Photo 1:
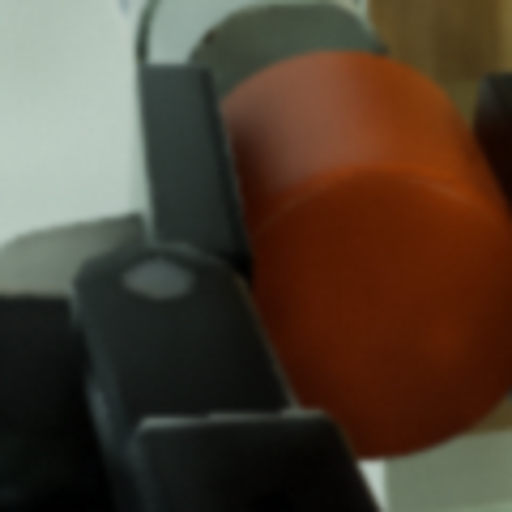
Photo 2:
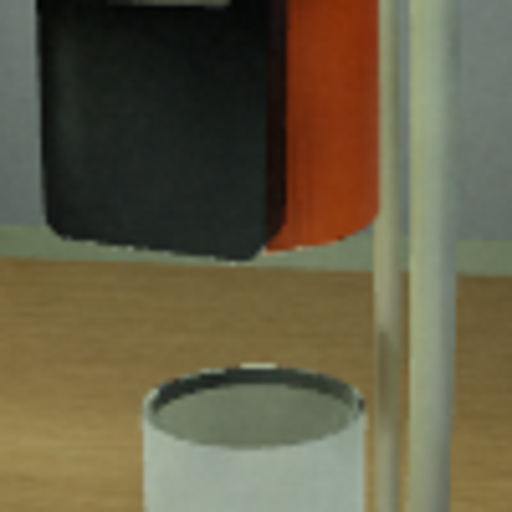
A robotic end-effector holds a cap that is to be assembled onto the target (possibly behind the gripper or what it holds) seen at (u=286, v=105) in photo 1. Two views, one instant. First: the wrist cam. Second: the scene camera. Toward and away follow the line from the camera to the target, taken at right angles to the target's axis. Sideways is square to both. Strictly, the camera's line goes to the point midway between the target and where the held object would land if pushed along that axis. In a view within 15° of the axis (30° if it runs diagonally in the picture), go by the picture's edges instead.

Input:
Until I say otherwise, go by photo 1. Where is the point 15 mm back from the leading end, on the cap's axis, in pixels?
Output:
[356, 262]
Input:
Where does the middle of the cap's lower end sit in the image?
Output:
[332, 186]
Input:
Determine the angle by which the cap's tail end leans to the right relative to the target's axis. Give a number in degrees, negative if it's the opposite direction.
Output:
-5.1
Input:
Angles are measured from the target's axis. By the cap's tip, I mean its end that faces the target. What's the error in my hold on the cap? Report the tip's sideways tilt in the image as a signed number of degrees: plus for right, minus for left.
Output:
5.1°
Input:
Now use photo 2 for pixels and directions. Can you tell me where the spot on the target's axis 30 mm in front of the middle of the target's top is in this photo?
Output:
[248, 126]
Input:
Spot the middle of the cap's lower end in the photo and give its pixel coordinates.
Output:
[246, 208]
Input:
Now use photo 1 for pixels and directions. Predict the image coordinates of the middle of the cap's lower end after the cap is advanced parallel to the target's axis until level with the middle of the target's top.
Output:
[284, 102]
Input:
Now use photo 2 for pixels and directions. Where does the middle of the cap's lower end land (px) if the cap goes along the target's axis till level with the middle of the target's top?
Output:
[250, 404]
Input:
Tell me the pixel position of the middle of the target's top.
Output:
[253, 404]
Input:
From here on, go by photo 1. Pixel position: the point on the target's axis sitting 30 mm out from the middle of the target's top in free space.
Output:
[356, 228]
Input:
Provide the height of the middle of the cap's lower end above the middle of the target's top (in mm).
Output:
21.5
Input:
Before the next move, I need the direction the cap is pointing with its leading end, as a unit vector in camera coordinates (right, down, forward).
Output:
[0.00, -0.33, 0.94]
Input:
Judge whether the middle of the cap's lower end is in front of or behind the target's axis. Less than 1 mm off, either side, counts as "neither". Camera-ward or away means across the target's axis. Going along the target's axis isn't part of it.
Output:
neither
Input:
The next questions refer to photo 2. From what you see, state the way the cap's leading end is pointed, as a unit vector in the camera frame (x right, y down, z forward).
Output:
[0.03, 0.95, 0.32]
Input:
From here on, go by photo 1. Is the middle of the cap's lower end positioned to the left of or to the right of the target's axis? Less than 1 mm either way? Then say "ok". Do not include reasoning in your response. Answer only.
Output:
ok
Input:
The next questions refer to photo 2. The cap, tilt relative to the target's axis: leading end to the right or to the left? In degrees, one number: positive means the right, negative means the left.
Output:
+0.1
